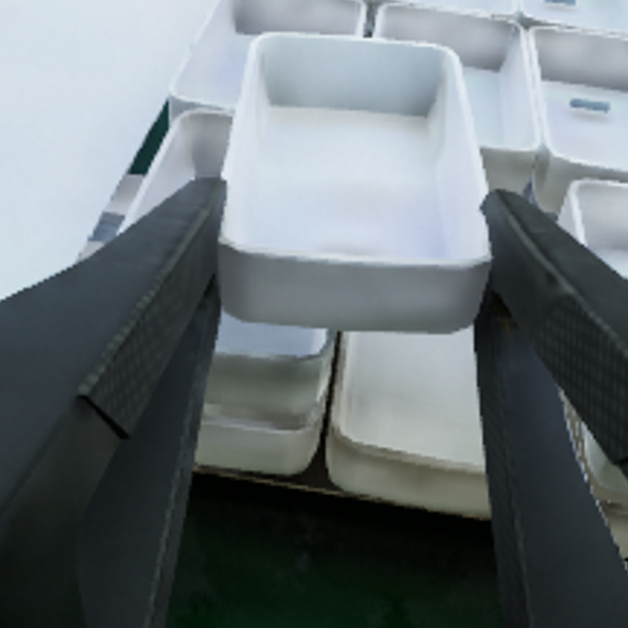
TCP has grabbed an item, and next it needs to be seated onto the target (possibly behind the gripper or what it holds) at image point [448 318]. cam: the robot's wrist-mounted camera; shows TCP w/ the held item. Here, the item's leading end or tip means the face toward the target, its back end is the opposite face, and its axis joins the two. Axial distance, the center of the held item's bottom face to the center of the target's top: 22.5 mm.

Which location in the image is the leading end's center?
(346, 209)

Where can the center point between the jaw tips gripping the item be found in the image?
(354, 216)

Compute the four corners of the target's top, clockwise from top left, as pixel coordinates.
(359, 197), (539, 225), (573, 489), (322, 448)

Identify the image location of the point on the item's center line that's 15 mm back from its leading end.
(354, 140)

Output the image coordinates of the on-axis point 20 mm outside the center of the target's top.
(469, 242)

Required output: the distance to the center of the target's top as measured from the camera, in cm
15.3 cm

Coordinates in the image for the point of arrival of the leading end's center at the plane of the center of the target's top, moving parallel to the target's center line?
(334, 297)

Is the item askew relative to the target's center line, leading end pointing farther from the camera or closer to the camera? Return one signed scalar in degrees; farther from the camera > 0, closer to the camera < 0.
-1

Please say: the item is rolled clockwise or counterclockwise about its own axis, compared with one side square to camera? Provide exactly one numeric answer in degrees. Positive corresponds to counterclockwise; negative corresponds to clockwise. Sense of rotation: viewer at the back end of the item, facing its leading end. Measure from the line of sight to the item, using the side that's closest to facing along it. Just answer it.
+4

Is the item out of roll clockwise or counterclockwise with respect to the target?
counterclockwise

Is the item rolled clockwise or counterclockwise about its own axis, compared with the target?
counterclockwise

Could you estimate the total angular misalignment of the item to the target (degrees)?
1°
